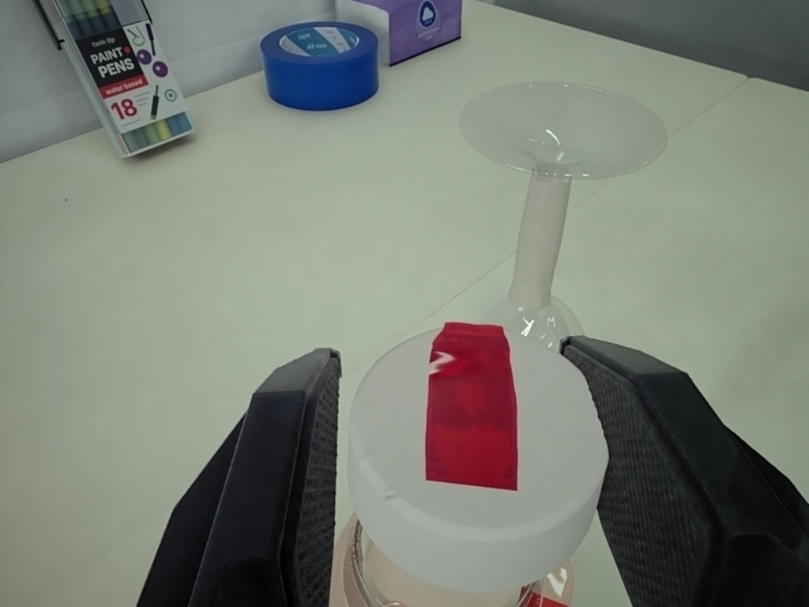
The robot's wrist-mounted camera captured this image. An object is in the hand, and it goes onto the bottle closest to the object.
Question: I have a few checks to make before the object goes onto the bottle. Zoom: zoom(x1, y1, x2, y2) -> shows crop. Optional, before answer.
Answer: zoom(180, 147, 640, 607)
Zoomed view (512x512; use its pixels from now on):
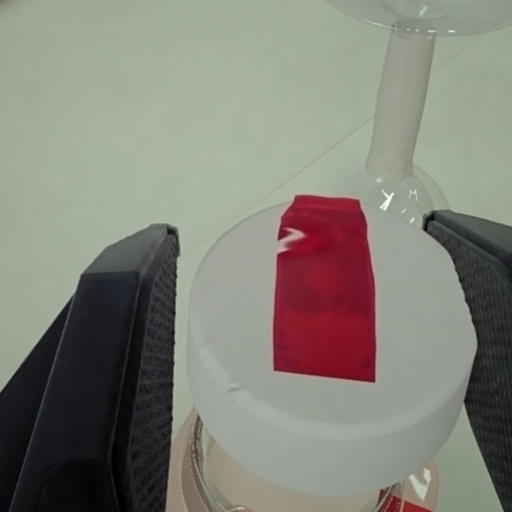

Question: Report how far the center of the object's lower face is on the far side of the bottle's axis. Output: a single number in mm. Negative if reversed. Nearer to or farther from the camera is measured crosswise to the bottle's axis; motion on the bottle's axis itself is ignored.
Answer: 0

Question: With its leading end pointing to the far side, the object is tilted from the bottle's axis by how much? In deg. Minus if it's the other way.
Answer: +1

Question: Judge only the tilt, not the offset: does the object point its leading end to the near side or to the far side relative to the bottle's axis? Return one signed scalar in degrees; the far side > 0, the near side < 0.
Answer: +1

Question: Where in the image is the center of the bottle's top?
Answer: (295, 430)

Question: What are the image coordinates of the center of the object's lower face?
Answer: (324, 355)

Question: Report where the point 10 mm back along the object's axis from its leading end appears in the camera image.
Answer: (329, 315)

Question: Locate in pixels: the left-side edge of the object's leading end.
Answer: (190, 337)

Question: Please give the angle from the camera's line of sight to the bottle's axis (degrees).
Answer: 27

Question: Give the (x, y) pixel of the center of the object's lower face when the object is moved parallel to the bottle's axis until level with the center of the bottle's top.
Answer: (314, 434)

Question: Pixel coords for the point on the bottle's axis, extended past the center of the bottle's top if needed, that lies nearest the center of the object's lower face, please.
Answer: (302, 351)
